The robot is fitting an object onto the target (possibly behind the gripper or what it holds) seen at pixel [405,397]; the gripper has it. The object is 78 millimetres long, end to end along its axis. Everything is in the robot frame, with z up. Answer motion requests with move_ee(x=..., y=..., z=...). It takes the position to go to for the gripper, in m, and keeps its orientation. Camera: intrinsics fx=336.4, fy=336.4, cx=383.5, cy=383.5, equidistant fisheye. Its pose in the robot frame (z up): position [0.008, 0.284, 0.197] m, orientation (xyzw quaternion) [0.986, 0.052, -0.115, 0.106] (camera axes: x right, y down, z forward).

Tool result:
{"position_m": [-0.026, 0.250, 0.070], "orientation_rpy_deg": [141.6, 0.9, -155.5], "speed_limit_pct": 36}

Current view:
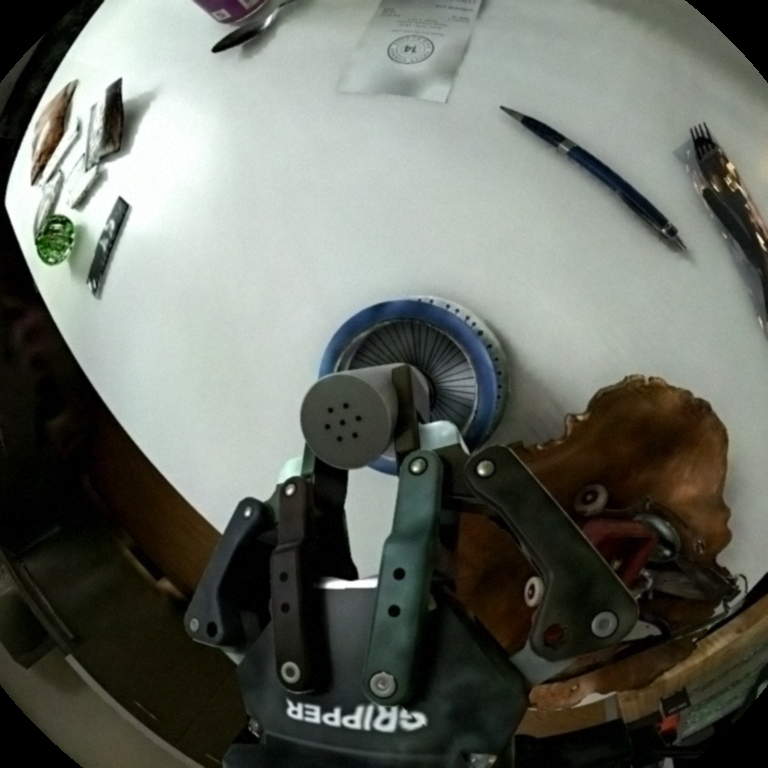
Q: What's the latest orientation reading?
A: [141.6, 0.9, -155.5]

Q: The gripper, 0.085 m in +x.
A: move_ee(x=0.059, y=0.250, z=0.070)

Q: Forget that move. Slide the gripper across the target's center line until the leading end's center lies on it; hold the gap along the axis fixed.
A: move_ee(x=-0.024, y=0.246, z=0.070)
